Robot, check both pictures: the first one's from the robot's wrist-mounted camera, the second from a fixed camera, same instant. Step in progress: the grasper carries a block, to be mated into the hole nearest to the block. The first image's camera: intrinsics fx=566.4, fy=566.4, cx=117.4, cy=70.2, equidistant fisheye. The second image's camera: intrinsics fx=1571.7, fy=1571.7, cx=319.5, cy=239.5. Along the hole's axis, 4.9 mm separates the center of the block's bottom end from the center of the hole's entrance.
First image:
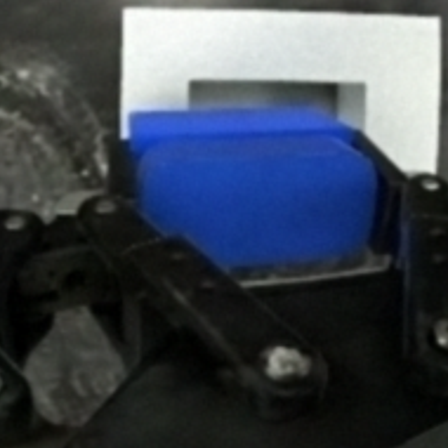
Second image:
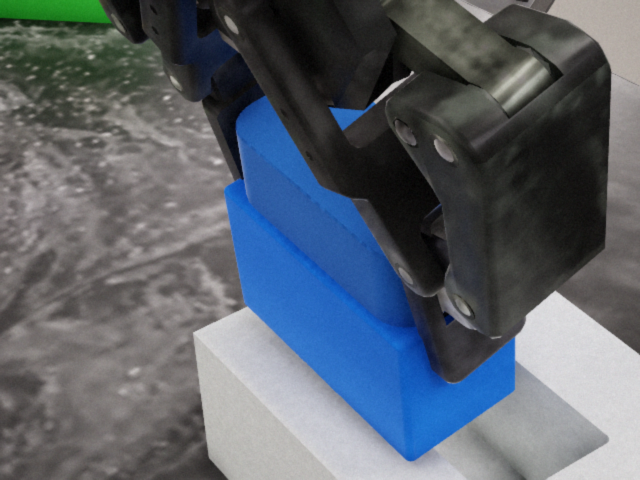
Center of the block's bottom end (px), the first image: [222, 154]
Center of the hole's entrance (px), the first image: [279, 127]
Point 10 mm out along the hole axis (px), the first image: [284, 129]
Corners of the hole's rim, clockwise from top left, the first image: [188, 78], [366, 81], [363, 172], [186, 172]
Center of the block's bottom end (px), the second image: [375, 343]
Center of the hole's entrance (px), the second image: [461, 390]
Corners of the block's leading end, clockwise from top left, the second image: [241, 301], [344, 237], [518, 389], [410, 464]
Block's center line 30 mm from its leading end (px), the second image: [366, 255]
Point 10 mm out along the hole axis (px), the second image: [461, 357]
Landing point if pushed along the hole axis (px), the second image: [375, 359]
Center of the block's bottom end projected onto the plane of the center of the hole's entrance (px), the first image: [220, 152]

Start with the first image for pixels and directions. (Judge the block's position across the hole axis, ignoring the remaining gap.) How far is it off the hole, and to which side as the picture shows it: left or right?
21 mm to the left

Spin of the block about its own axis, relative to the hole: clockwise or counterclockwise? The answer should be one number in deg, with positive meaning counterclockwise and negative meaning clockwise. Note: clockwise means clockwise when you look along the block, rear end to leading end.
2

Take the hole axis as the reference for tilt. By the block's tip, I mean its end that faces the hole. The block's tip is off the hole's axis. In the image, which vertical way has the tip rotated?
Up

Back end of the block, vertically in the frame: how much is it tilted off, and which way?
7°, down

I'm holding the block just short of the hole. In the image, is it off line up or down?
down

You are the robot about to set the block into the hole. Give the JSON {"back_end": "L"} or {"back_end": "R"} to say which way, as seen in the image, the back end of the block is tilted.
{"back_end": "R"}

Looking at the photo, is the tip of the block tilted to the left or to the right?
To the left.

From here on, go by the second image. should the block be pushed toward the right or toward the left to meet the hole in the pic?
toward the right

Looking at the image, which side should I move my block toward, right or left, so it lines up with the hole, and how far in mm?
Right, 20 mm
